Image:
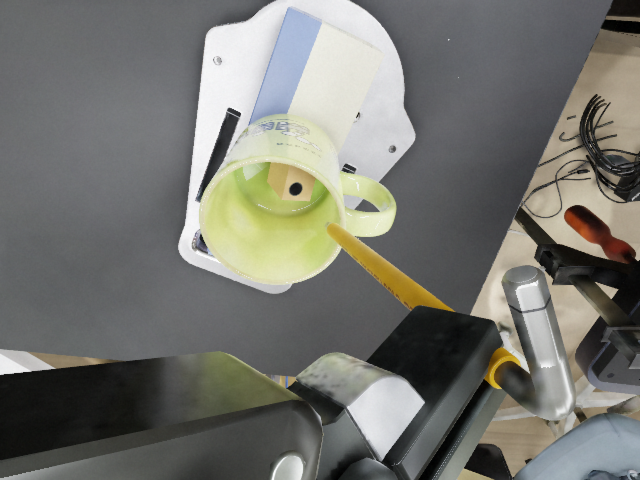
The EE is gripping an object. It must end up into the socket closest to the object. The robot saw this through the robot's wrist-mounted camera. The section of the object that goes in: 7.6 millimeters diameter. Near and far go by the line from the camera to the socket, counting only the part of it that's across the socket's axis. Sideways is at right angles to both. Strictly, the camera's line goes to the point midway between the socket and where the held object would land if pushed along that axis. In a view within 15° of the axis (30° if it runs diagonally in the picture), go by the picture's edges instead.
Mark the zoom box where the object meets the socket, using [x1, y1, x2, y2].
[270, 130, 390, 250]
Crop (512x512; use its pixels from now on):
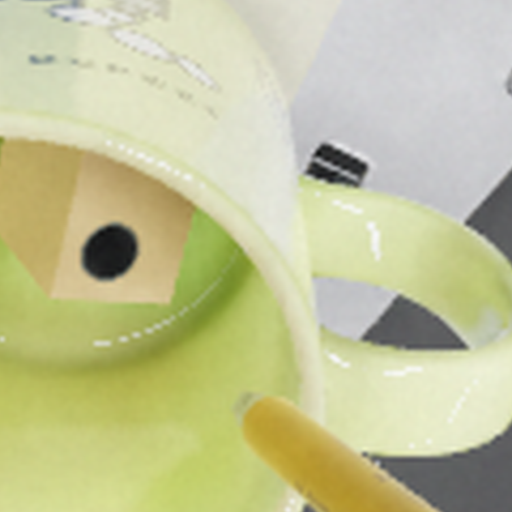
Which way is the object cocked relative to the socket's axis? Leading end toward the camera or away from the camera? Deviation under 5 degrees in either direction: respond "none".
away
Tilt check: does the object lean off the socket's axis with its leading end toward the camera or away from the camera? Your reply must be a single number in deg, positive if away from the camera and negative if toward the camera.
23
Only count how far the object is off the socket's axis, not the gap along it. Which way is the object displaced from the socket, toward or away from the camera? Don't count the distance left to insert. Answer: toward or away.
away
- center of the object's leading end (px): (247, 407)
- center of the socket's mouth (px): (110, 252)
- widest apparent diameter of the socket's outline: 57 px
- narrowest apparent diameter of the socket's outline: 48 px
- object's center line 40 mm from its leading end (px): (344, 486)
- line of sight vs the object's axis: 19 degrees
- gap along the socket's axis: 4.4 cm
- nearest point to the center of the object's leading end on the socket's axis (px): (241, 399)
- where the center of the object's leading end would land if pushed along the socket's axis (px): (116, 259)
